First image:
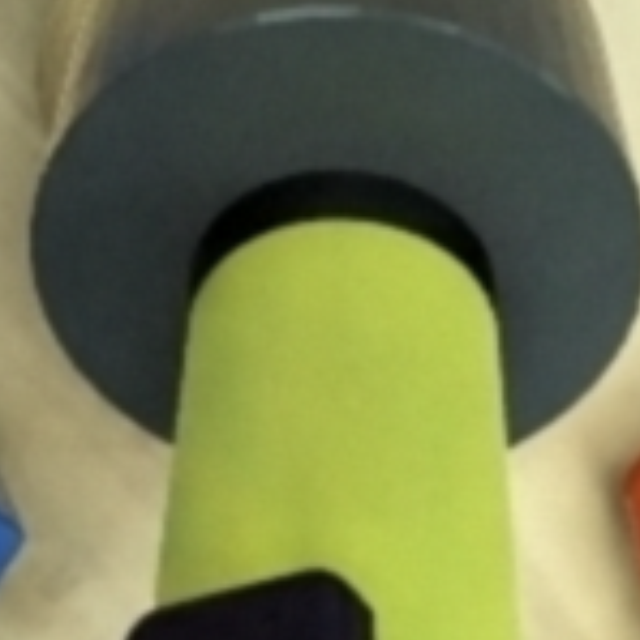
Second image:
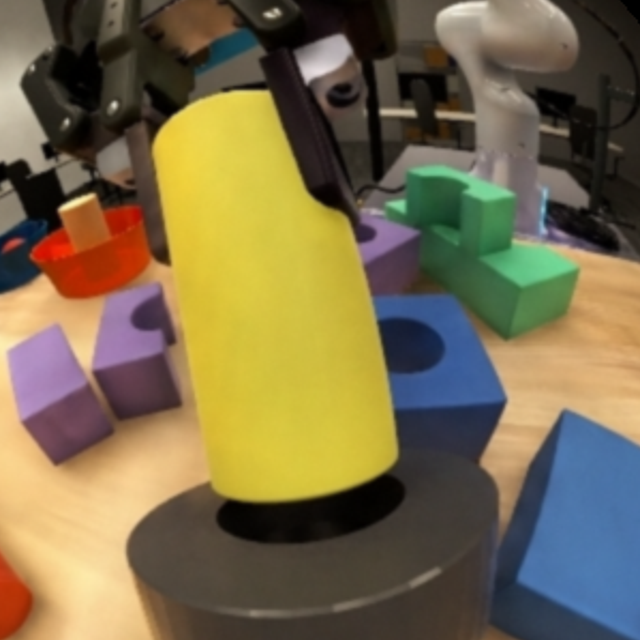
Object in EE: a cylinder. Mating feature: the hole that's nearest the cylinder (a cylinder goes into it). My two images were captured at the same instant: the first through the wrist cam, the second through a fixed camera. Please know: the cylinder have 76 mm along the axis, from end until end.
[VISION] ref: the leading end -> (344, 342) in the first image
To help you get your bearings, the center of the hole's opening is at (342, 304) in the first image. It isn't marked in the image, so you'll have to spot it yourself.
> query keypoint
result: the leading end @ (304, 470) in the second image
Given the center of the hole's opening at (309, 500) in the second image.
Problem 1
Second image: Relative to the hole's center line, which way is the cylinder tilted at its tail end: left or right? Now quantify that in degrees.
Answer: 0°
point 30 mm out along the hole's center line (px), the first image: (341, 489)
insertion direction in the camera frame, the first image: [-0.02, -0.82, 0.57]
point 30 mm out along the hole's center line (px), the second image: (286, 357)
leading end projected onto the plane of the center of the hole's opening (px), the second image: (308, 500)
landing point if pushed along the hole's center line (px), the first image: (344, 304)
